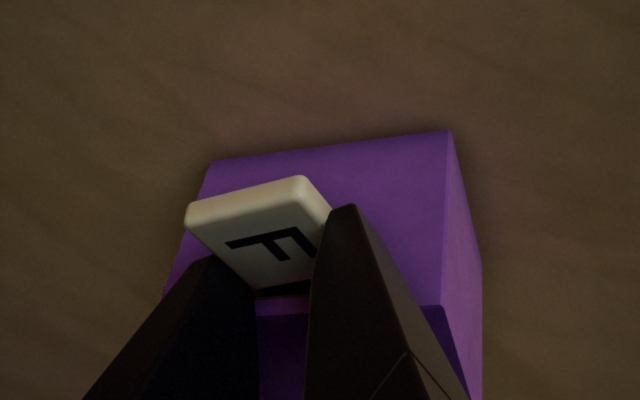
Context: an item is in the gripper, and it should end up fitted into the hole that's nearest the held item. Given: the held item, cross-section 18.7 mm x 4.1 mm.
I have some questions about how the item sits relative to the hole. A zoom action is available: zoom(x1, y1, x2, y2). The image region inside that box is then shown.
zoom(210, 130, 420, 340)
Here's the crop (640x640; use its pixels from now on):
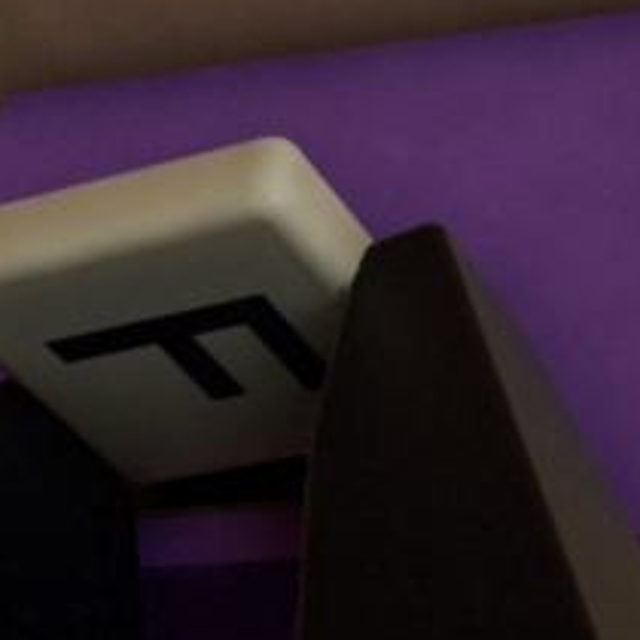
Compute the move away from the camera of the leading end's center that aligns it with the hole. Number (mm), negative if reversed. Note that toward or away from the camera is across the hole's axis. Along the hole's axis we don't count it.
0.5
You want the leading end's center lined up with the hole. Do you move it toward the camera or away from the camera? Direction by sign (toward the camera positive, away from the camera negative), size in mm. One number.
-0.5
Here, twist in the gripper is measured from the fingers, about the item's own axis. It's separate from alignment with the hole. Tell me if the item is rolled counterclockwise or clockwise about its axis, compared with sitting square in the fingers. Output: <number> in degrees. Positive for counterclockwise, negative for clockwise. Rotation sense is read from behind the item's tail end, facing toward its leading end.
-9
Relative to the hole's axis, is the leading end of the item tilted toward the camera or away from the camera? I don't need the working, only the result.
away
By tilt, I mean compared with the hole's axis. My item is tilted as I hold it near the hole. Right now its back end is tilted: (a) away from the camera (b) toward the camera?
b
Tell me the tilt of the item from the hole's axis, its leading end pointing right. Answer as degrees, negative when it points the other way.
13
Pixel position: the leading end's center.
(298, 426)
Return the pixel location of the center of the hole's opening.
(312, 459)
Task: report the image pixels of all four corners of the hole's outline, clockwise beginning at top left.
(139, 436), (509, 406), (499, 484), (119, 512)
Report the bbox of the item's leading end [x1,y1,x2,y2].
[127, 354, 477, 495]
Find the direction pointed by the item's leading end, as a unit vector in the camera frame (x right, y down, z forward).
[0.46, 0.56, 0.69]
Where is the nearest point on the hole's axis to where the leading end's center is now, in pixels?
(294, 421)
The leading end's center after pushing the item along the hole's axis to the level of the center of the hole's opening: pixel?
(316, 465)
